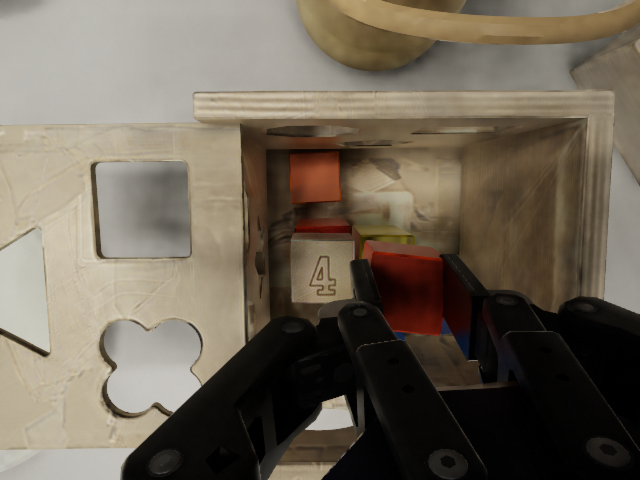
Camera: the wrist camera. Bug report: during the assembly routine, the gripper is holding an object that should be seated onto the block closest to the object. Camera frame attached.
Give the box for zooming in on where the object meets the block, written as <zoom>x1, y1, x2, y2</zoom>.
<zoom>320, 190, 490, 360</zoom>
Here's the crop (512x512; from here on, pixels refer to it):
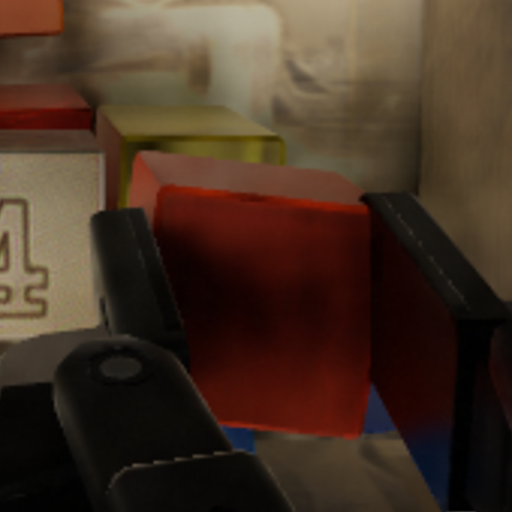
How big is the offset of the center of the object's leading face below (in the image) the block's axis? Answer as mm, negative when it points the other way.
-1.6
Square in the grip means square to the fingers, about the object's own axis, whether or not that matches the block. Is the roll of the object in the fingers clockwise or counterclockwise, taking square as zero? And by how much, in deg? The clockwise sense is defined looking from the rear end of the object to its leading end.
Clockwise, 10 deg
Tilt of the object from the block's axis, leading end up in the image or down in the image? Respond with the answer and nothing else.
Up
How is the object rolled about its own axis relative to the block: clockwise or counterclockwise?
Clockwise
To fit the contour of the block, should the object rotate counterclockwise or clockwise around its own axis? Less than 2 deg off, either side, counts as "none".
Counterclockwise
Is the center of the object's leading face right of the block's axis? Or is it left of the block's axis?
Left
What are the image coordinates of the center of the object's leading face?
(224, 261)
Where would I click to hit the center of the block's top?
(201, 217)
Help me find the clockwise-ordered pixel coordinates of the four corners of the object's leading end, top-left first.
(134, 148), (342, 171), (311, 371), (108, 349)
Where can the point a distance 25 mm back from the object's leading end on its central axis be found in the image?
(258, 311)
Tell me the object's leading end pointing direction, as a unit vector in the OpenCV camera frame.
[-0.01, -0.16, 0.99]
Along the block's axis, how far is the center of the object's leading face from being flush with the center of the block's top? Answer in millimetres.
Hard to tell from nearly end-on: about 24 to 49 mm. A side view would help.
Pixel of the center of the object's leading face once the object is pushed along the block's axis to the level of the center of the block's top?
(181, 208)
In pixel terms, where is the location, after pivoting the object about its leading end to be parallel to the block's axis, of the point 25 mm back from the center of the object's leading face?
(258, 303)
